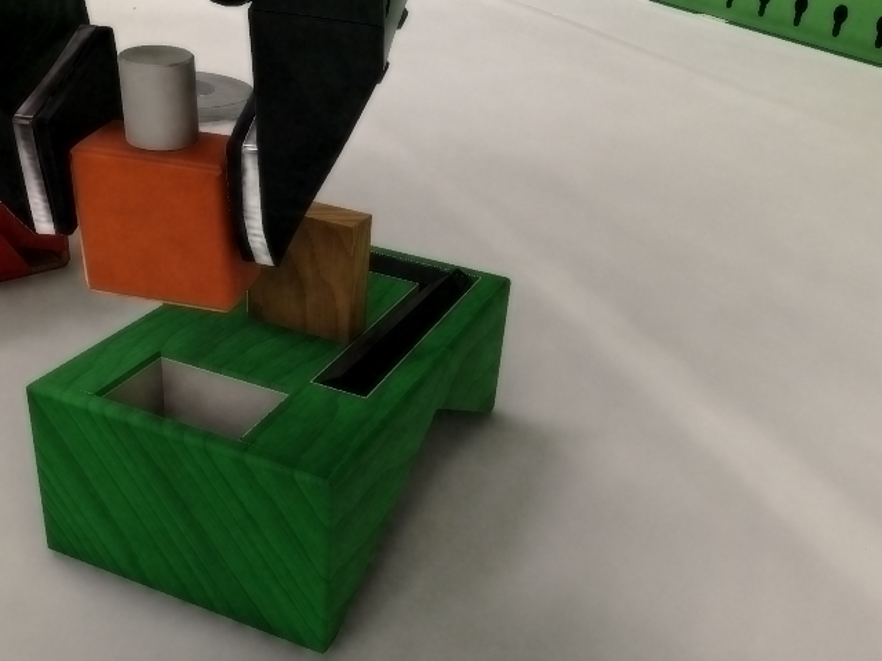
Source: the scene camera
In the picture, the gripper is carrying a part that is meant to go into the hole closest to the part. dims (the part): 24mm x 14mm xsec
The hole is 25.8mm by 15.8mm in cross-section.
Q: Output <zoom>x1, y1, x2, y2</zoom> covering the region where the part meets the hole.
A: <zoom>0, 0, 540, 540</zoom>
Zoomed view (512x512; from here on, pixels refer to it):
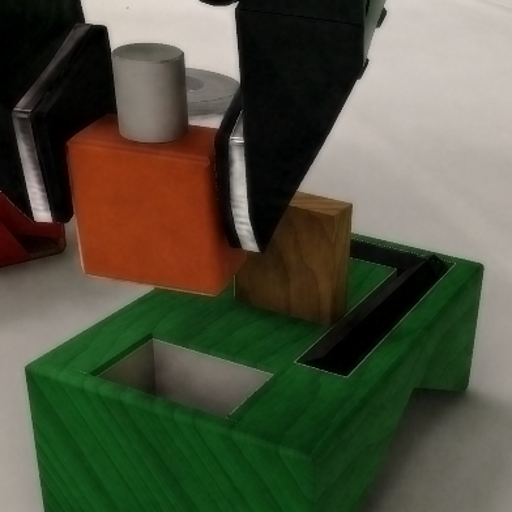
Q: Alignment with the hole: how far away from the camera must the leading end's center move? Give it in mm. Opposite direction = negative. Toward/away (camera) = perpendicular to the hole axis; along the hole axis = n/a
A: 0.6
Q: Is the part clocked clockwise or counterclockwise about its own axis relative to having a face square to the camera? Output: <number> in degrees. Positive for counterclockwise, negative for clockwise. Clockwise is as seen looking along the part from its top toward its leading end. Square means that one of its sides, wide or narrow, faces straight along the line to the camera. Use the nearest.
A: -26
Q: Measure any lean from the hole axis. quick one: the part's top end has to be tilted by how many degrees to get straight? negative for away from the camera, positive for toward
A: -4°
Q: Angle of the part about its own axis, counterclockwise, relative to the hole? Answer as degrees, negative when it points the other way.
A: 12
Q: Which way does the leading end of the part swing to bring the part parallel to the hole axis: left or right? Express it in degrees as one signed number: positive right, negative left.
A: -2
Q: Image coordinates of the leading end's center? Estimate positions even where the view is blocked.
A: (166, 272)
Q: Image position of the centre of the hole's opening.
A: (186, 372)
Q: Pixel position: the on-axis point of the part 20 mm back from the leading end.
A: (157, 157)
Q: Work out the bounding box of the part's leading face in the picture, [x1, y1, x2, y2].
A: [81, 244, 247, 302]
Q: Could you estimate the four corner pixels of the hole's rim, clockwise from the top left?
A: (92, 373), (152, 333), (276, 370), (225, 416)
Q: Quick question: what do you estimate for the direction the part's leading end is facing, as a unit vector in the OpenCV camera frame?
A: [-0.08, 0.85, 0.53]
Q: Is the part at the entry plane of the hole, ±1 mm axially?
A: no
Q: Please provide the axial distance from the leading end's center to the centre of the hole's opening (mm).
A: 19.7
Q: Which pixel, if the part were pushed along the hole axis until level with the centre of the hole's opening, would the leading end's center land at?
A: (171, 374)
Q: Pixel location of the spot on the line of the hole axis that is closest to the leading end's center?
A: (182, 270)
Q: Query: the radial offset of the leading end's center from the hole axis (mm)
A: 2.5
